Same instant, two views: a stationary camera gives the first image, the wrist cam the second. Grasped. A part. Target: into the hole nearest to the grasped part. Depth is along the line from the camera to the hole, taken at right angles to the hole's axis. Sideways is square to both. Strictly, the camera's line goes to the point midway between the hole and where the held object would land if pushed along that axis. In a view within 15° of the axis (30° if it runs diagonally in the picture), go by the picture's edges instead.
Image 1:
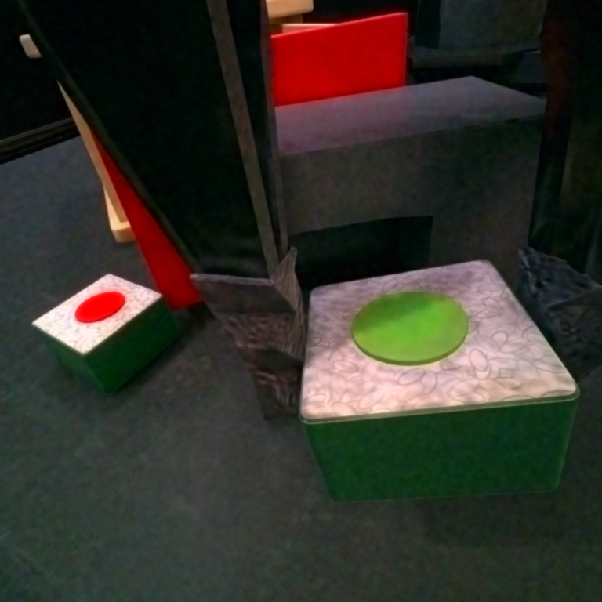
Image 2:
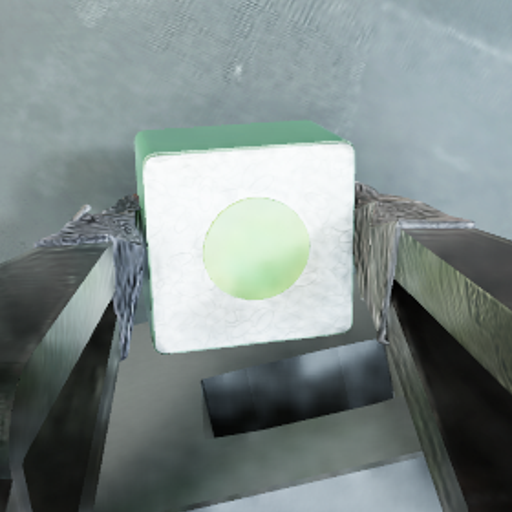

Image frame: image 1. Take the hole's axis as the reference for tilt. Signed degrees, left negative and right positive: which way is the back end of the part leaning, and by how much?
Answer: -8°
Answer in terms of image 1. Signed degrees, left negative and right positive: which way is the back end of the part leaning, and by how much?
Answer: -8°
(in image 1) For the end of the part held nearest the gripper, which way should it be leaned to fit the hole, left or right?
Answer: right
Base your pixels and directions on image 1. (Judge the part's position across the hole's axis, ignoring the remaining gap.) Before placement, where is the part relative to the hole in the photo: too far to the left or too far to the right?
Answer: It's too far to the right.
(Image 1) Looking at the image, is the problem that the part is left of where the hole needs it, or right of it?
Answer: It's right of it.
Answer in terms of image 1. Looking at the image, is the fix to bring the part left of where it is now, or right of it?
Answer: The fix is to bring it left.
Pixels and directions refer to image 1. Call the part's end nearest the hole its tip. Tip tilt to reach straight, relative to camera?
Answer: 8° toward the camera.
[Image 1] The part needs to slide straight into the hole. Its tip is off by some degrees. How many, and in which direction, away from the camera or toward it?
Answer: 8 degrees, away from the camera.
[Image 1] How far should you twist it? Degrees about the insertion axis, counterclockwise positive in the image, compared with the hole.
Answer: -6
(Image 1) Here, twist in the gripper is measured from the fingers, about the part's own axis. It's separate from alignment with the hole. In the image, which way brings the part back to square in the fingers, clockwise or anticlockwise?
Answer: clockwise
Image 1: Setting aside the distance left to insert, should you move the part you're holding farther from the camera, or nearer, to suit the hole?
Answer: Nearer
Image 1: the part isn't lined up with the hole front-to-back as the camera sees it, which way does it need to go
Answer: forward, toward the camera
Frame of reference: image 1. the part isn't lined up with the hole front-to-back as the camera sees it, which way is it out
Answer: back, away from the camera
